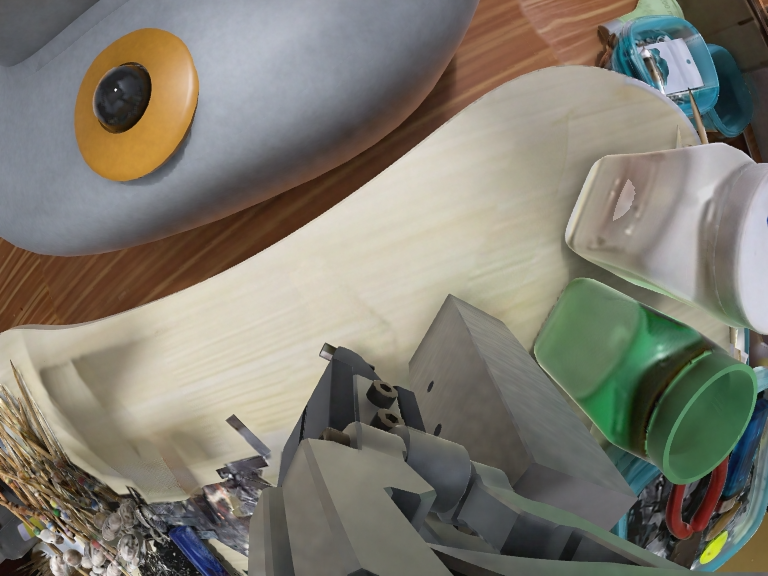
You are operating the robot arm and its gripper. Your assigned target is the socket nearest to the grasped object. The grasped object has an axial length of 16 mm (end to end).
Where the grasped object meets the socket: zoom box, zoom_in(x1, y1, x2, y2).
zoom_in(260, 290, 530, 560)
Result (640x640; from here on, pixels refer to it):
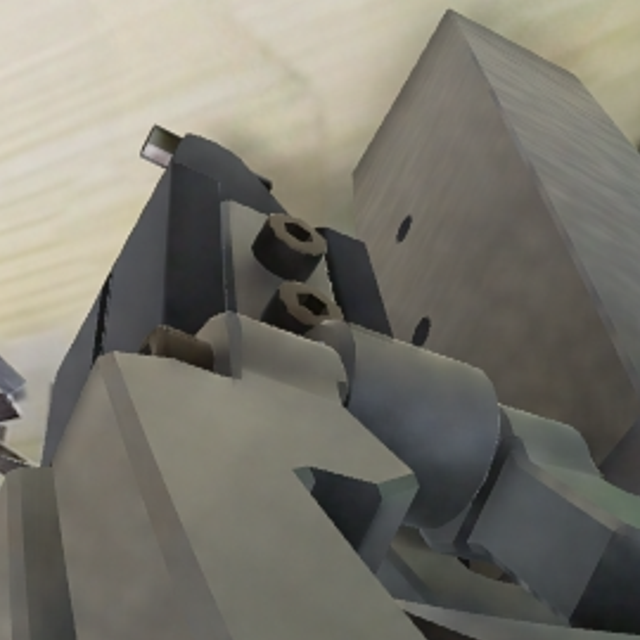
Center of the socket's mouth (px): (420, 333)

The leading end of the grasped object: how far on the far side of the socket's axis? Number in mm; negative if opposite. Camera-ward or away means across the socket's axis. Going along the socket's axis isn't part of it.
-4.0

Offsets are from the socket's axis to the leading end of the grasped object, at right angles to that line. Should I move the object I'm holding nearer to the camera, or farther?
I should move it farther.
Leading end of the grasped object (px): (264, 197)
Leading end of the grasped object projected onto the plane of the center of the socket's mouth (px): (454, 285)
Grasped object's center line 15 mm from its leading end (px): (157, 145)
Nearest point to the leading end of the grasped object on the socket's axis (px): (234, 249)

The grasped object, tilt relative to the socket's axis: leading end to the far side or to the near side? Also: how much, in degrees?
Far side, 4°
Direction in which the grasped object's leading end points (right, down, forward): [0.88, 0.46, 0.14]
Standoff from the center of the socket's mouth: 28.0 mm
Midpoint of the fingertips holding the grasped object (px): (201, 148)
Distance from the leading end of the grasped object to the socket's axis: 8.7 mm
